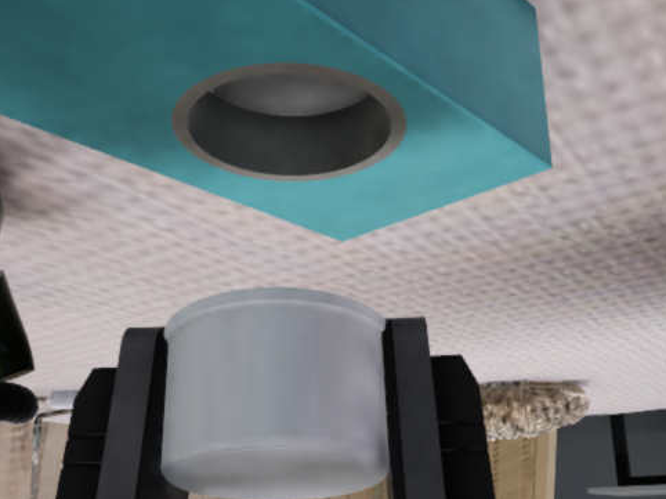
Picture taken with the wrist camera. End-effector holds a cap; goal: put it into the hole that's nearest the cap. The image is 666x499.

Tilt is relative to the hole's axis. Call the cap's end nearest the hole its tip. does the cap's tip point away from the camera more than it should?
yes
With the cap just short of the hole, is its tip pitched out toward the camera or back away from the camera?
Back away from the camera
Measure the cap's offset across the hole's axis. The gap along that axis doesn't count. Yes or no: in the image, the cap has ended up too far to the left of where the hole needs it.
Yes
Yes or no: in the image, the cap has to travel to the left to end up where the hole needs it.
No
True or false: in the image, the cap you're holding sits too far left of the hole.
True
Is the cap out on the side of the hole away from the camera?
No
